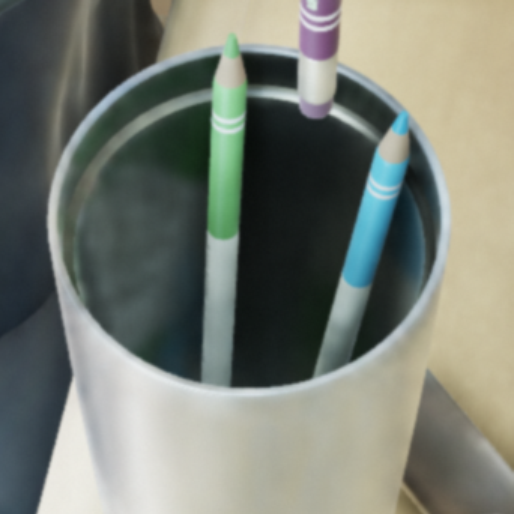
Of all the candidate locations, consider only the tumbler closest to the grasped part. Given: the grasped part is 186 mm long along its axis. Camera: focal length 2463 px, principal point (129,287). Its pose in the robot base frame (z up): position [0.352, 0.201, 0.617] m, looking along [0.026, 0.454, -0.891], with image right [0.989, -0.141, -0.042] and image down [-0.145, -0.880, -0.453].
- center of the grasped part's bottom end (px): (315,106)
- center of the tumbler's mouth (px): (248,212)
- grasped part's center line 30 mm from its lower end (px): (320,14)
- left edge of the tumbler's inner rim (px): (56,208)
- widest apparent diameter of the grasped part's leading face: 34 px
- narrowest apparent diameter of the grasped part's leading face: 29 px
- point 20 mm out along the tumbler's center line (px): (248,162)
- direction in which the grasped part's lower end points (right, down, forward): [0.04, 0.45, 0.89]
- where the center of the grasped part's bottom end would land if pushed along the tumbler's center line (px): (310,225)

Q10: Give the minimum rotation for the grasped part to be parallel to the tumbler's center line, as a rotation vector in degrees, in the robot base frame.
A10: [0, 0, 0]

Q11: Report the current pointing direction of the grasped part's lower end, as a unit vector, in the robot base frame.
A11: [0.00, 0.00, -1.00]

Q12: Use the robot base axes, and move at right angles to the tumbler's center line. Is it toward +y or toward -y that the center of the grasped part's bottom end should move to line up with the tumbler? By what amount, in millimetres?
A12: +y, 4.8 mm

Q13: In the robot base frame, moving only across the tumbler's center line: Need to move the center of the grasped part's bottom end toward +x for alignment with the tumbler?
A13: no

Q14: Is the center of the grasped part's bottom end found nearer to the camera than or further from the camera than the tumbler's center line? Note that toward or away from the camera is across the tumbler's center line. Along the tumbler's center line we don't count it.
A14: nearer

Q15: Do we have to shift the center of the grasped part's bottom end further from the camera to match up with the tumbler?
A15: yes
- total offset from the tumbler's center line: 12.3 mm
